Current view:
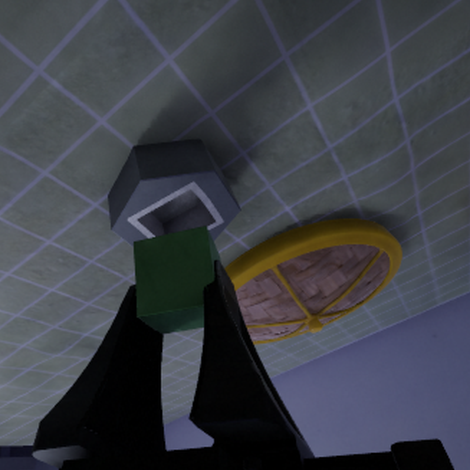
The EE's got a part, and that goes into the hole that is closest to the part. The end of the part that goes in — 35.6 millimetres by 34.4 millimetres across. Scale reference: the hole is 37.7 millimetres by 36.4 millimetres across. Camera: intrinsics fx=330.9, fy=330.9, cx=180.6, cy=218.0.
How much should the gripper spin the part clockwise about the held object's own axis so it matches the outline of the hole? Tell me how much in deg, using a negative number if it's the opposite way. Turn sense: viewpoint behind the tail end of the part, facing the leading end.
-11
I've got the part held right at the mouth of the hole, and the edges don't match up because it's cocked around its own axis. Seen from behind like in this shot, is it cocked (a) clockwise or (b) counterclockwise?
a
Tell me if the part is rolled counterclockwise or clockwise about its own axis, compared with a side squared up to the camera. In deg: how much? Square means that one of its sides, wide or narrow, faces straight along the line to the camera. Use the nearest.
counterclockwise, 14 degrees
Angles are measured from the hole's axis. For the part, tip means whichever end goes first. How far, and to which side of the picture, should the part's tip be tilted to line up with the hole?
9° to the left
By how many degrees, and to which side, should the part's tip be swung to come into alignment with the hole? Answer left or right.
9 degrees, left
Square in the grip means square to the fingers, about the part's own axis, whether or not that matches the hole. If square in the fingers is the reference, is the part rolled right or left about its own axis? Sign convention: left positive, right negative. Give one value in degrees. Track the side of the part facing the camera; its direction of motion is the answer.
-9
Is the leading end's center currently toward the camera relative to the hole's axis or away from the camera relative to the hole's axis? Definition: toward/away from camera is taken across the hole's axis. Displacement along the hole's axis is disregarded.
toward
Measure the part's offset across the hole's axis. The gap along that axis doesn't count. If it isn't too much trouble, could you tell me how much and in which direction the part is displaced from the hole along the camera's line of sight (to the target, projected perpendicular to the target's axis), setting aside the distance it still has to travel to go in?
20.2 mm toward the camera
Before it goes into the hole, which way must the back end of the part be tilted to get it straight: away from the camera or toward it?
The back end must be tilted 9° toward the camera.
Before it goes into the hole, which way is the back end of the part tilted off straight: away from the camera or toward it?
The back end is tilted 9° away from the camera.
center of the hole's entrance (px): (178, 220)
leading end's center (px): (179, 248)
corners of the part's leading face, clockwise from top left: (132, 241), (206, 224), (220, 255), (157, 268)
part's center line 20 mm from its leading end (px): (183, 287)
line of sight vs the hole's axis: 49 degrees
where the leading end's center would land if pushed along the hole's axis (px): (166, 199)
